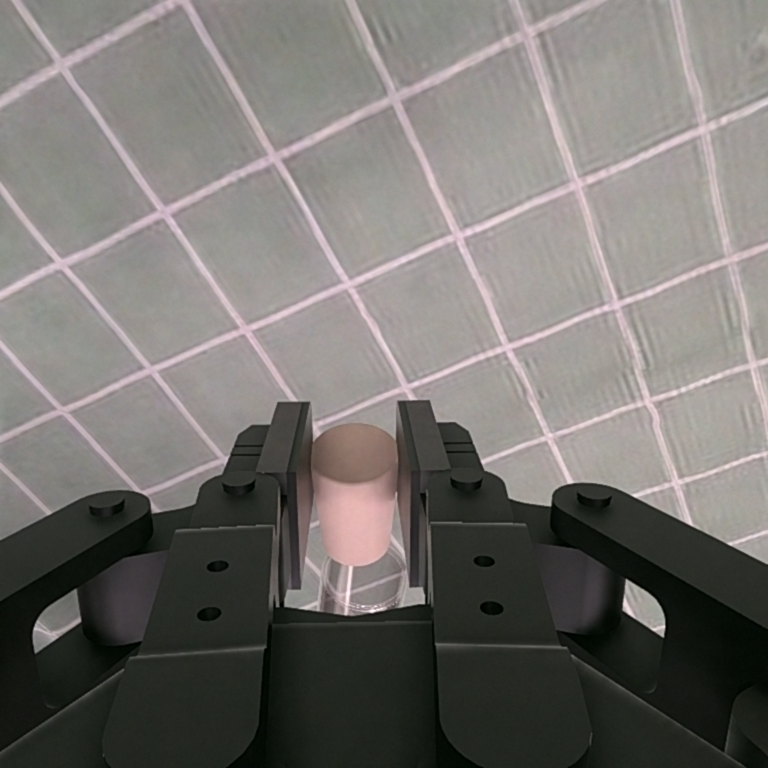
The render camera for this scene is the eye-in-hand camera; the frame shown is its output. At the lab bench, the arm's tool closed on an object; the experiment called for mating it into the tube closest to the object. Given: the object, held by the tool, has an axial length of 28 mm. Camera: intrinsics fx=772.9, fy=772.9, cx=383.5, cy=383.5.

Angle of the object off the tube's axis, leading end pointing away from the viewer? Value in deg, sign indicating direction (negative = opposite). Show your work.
If it were straight, the object would be seen about 41° from end-on
It's seen about 40° from end-on
Its rear end leans 41 - 40 = 1° toward the viewer, so its leading end points away from the viewer
=> 1

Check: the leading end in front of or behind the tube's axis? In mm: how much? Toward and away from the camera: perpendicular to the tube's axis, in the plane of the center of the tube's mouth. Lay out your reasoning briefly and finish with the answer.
Leading end at (356,540), tube at (365,571)
Gap along the axis ≈ 1.2 mm
Pushed straight in, it lands at (355,543)
Its miss has a component of 25.9 px away from the viewer
Scale that way ≈ 3.48 px/mm
Offset = 25.9 / 3.48 = 7.4 mm
=> behind, 7.4 mm

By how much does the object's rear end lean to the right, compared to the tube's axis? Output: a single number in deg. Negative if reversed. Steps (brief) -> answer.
Leading end at (356,540)
20 mm back along its center line: (355,478)
If it were straight, that would be at (366,477)
The difference has a component of 10.7 px to the left
At about 4.7 px/mm, that's 10.7 / 4.7 = 2.3 mm
Its rear end leans asin(2.3 / 20) = 7° that way, so its leading end points to the right
=> -7

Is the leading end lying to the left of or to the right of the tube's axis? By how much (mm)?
left, 3.1 mm
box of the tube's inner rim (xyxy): [326, 541, 403, 603]
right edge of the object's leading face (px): (390,543)
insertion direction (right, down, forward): [-0.12, 0.79, 0.60]
